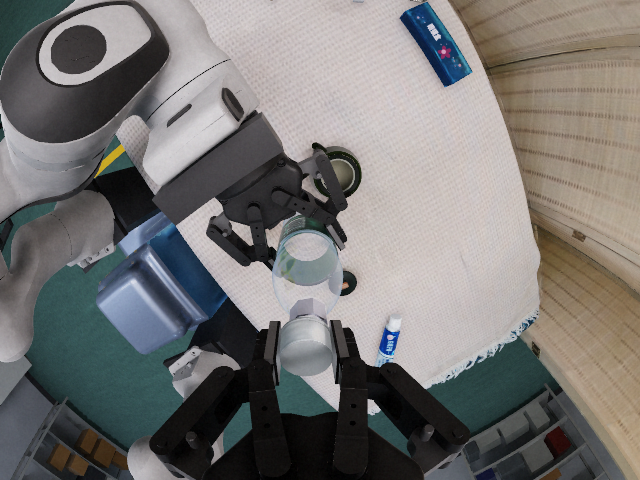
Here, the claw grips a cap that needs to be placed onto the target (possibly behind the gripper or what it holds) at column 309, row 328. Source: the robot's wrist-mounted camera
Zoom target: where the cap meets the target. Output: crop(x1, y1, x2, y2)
crop(250, 280, 350, 380)
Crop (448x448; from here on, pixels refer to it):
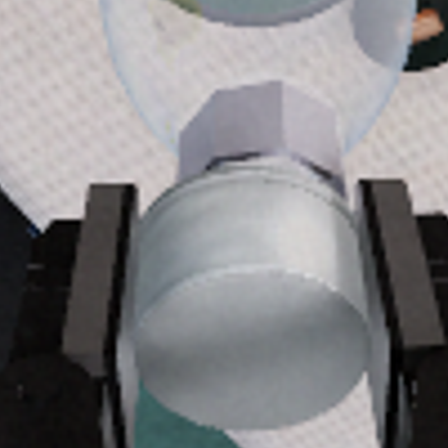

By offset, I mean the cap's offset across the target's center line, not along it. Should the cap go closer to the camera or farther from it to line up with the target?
Closer

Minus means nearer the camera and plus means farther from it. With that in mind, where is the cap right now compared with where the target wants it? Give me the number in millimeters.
+1.5 mm
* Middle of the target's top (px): (264, 218)
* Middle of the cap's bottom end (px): (248, 254)
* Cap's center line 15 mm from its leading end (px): (251, 325)
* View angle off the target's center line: 39°
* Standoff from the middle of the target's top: 6.5 mm
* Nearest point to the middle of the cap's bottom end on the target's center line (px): (265, 246)
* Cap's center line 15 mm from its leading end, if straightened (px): (250, 324)
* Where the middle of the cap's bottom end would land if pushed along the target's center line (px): (247, 226)
